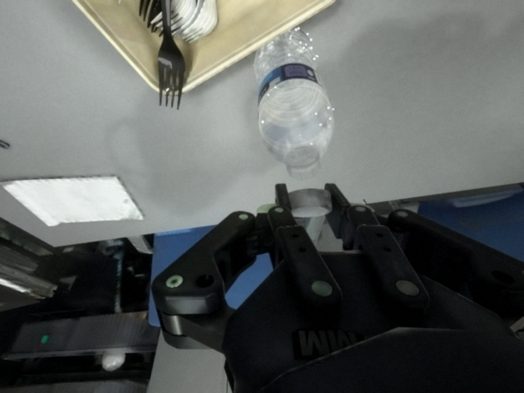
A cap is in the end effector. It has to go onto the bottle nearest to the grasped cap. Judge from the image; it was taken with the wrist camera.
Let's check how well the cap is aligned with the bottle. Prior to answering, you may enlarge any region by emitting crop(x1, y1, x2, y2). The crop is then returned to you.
crop(240, 140, 340, 240)
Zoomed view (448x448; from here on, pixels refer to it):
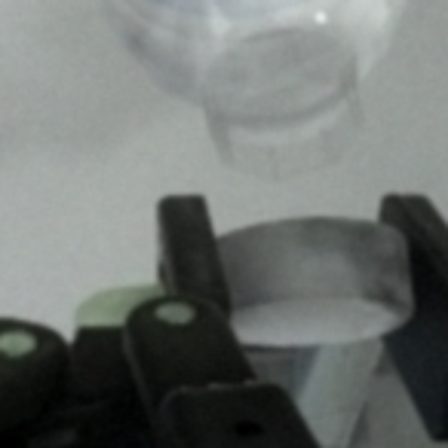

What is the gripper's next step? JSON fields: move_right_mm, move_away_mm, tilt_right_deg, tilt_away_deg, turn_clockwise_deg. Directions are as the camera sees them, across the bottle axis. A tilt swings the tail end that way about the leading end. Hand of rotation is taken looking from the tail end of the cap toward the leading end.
{"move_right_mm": 1.1, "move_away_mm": -4.5, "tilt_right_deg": 5, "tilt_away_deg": -23, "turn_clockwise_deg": 0}

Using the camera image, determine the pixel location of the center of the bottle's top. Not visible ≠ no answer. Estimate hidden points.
(286, 127)

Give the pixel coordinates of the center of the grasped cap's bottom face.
(300, 246)

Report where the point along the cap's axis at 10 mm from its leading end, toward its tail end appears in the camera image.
(306, 313)

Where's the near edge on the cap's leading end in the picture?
(290, 215)

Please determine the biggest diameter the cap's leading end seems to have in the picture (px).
207

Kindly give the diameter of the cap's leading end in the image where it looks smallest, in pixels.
58

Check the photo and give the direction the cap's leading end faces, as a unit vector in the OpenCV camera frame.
[-0.02, -0.96, 0.29]

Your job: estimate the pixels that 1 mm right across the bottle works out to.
6.6

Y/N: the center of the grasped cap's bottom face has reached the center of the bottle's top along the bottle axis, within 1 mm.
No

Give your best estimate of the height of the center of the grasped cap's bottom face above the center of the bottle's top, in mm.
20.2

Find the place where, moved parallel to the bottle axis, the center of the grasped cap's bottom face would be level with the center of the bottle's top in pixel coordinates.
(283, 149)

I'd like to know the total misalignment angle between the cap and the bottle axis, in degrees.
23
